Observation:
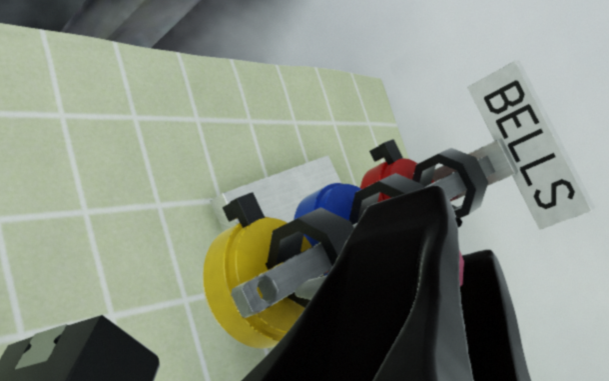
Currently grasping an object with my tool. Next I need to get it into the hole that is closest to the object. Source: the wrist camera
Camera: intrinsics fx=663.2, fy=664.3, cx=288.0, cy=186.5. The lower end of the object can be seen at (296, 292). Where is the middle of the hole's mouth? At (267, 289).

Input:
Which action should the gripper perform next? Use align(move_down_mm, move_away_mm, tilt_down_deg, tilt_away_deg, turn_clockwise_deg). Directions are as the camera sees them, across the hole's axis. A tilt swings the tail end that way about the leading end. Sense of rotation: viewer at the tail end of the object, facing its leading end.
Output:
align(-3.9, -1.1, -6, 0, 0)
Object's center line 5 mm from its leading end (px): (309, 289)
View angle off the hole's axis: 44°
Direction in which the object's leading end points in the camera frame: [-0.70, 0.27, 0.67]
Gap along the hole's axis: 9.1 mm
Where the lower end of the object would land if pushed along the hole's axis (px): (275, 301)
